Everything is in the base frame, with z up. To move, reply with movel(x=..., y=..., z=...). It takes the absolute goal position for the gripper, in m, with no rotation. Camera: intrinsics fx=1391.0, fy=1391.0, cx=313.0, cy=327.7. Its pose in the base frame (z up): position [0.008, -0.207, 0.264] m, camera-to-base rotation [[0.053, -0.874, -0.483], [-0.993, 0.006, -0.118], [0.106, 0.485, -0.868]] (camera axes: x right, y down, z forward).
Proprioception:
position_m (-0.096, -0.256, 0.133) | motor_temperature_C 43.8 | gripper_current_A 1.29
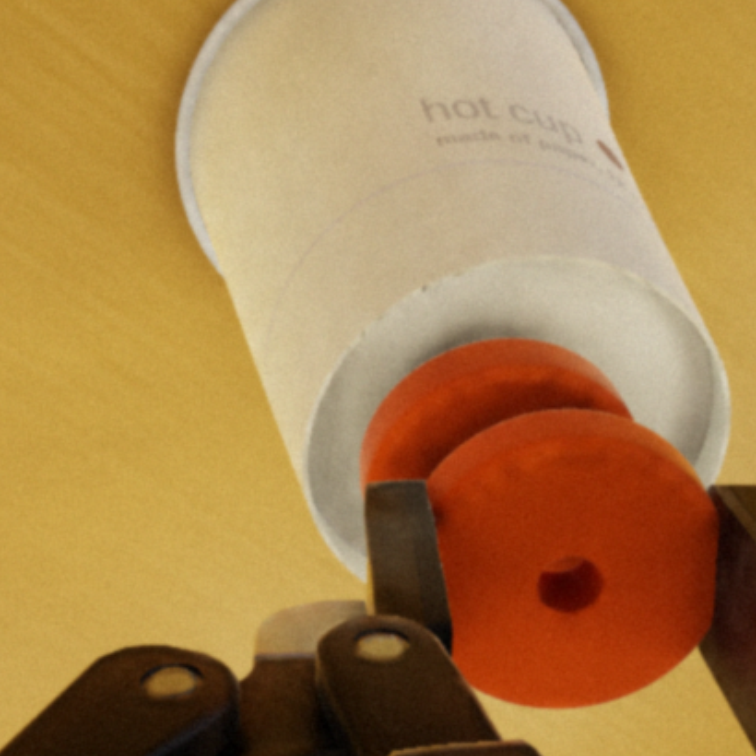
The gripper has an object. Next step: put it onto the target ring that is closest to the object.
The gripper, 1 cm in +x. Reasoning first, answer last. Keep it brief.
Now at (-0.096, -0.256, 0.133)
Move by (0.010, 0.000, 0.000)
x: -0.096 + 0.010 = -0.086
y: -0.256 + 0.000 = -0.256
z: 0.133 + 0.000 = 0.133
So: movel(x=-0.086, y=-0.256, z=0.133)

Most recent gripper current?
1.29 A

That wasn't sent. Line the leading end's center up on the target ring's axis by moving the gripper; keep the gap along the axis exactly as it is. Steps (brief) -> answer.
Now at (-0.096, -0.256, 0.133)
Move by (-0.002, 0.003, 0.000)
x: -0.096 - 0.002 = -0.098
y: -0.256 + 0.003 = -0.253
z: 0.133 + 0.000 = 0.133
So: movel(x=-0.098, y=-0.253, z=0.133)
